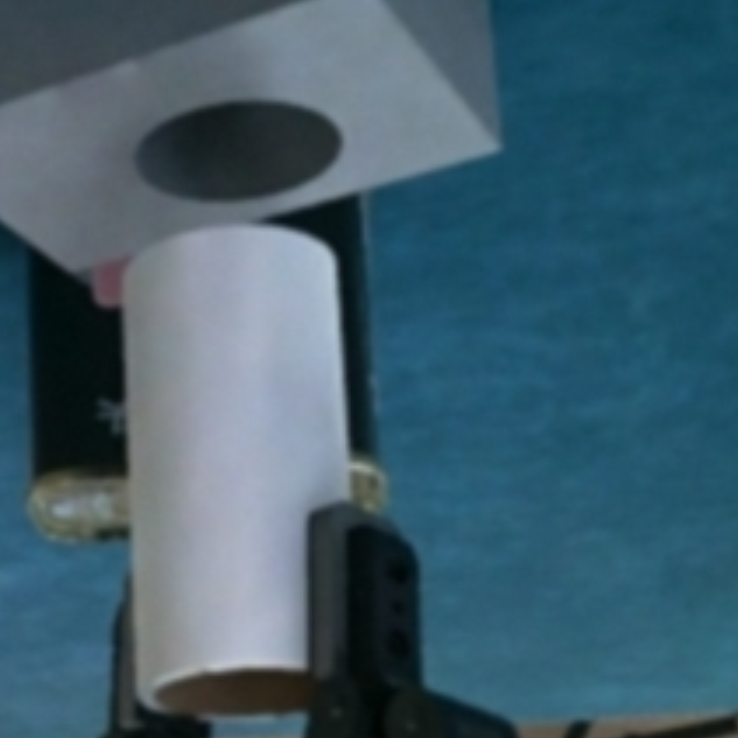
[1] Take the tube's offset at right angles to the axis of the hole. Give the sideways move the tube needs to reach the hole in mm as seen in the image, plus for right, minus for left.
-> +3.5 mm
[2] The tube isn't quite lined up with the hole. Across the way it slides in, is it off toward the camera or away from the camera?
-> toward
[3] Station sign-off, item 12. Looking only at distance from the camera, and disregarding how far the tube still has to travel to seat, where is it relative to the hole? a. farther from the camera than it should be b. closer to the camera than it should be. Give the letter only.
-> b
